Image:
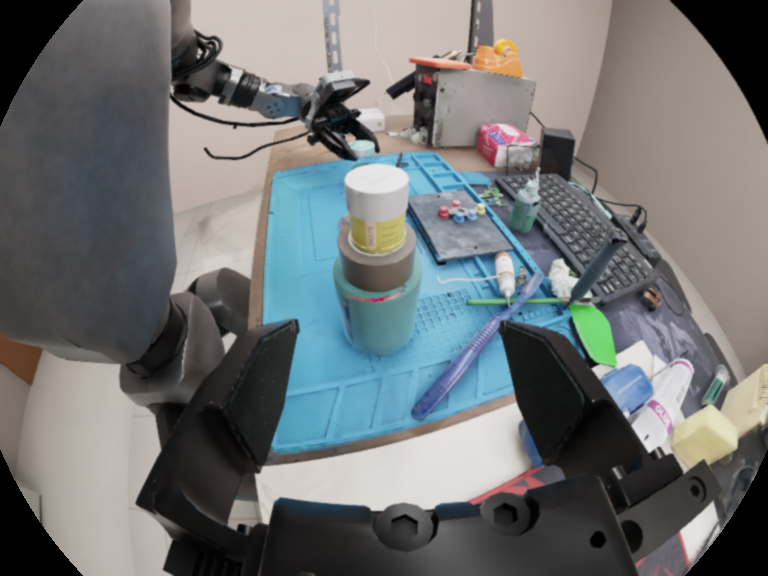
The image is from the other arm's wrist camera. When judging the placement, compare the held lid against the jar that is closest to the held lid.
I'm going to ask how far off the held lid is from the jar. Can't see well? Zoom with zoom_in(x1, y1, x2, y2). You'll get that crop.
zoom_in(310, 100, 410, 200)
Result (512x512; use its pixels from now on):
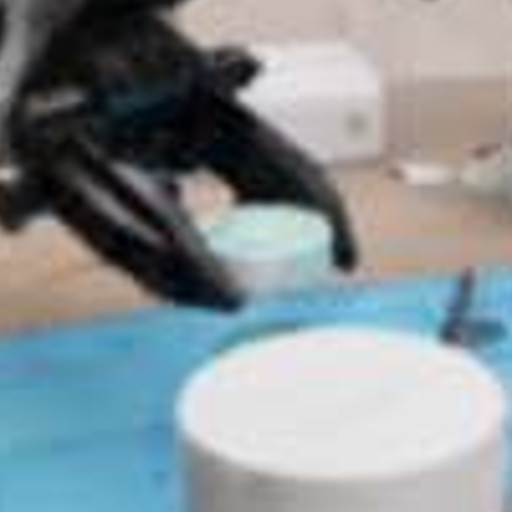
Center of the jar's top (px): (272, 347)
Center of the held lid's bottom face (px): (262, 268)
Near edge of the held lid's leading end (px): (263, 295)
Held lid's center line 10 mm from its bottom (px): (261, 235)
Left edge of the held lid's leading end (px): (193, 272)
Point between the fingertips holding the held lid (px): (297, 285)
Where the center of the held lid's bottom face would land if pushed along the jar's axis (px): (266, 344)
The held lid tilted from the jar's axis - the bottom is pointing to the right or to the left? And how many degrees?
Left, 0.3°
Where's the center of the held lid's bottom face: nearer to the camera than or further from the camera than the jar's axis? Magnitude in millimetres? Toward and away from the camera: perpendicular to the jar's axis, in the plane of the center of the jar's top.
Unclear from this view: somewhere between 6.0 mm nearer and 8.0 mm further. I'd look again from closer, or from another side.
